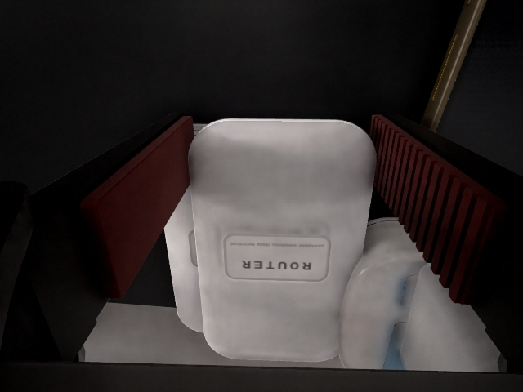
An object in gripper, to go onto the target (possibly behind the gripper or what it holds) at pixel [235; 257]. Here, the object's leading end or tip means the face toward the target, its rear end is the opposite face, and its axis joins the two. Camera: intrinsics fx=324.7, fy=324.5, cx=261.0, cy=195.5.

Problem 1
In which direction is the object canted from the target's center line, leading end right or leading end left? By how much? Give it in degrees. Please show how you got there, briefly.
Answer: Leading end at (278, 260)
10 mm back along its center line: (278, 276)
If it were straight, that would be at (278, 277)
The difference has a component of 0.2 px left
At about 2.76 px/mm, that's 0.2 / 2.76 = 0.1 mm
Its rear end leans asin(0.1 / 10) = 1° that way, so its leading end points right
Answer: 1 degree right

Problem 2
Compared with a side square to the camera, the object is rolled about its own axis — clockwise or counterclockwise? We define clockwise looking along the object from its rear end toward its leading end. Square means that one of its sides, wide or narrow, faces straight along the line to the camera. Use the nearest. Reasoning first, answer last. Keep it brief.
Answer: Across its leading end, its midline runs from (197, 258) to (360, 262)
Square to the camera, that would run from (197, 260) to (360, 259)
So it's rolled about 2° clockwise
Answer: Clockwise

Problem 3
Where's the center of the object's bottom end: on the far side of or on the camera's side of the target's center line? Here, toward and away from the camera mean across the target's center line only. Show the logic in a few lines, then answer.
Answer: Leading end at (278, 260), target at (235, 257)
Gap along the axis ≈ 14.5 mm
Pushed straight on, it lands at (277, 238)
Its miss has a component of 22.0 px towards the camera
Scale that way ≈ 1.83 px/mm
Offset = 22.0 / 1.83 = 12.0 mm
Answer: Camera's side

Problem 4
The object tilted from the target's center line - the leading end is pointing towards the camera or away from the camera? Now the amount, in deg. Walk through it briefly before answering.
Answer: If it were straight, the object would be seen about 39° from end-on
It's seen about 36° from end-on
Its rear end leans 39 - 36 = 3° towards the camera, so its leading end points away from the camera
Answer: 3 degrees away
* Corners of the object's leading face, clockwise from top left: (184, 117), (382, 119), (345, 361), (206, 356)
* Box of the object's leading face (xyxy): [184, 117, 382, 361]
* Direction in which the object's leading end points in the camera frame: [0.04, -0.41, 0.91]
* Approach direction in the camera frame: [0.03, -0.47, 0.88]
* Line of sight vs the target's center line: 39 degrees
